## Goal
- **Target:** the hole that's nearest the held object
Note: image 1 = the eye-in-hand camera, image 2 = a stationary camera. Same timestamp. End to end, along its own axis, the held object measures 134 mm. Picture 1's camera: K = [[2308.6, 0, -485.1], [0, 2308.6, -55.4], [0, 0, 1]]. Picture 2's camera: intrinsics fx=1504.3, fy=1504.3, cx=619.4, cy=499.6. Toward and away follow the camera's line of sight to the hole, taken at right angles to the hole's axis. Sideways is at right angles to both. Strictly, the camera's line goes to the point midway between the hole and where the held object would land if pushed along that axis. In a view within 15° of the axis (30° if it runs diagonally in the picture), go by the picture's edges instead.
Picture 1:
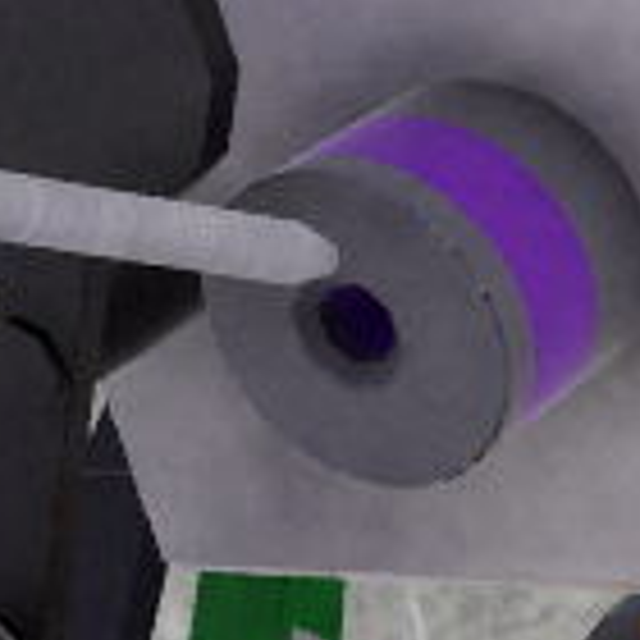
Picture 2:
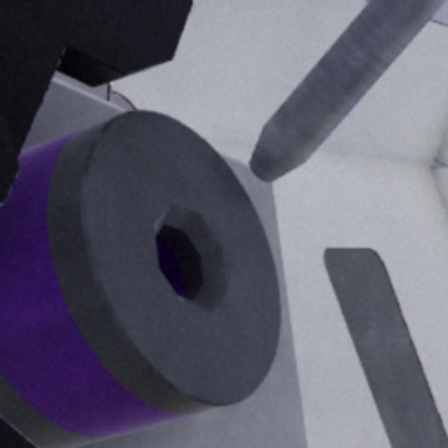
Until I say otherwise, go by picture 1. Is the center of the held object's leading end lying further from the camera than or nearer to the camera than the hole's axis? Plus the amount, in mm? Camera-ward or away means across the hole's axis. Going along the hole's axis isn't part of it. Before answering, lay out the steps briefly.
Picture 1: leading end at x=327, y=259, hole at x=346, y=330
Picture 2: leading end at x=259, y=174, hole at x=191, y=258
Let g be the gap along the axis, d the offset away from picture 1's camera, and s the offset downward in picture 1
s ≈ -5.5 mm
In picture 1 it looks -2.2 mm out along the axis: 0.66 g + 0.75 d + 0.02 s = -2.2
In picture 2 it looks 8.6 mm out along the axis: 0.83 g - 0.56 d + 0.01 s = 8.6
Solving: g = 5.4 mm, d = -7.5 mm
=> 7.5 mm nearer
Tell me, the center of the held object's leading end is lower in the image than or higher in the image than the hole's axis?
higher
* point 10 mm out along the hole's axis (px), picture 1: x=277, y=378
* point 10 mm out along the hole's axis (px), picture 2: x=281, y=229
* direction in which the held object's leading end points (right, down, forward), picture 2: [-0.69, 0.64, 0.34]
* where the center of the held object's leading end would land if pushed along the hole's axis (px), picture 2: x=213, y=189
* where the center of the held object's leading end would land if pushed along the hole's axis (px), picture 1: x=364, y=235
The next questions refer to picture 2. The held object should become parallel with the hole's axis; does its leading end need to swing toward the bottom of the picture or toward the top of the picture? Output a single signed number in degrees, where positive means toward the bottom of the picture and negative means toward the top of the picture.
-28
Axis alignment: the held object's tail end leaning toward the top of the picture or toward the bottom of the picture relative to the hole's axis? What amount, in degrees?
28 degrees up
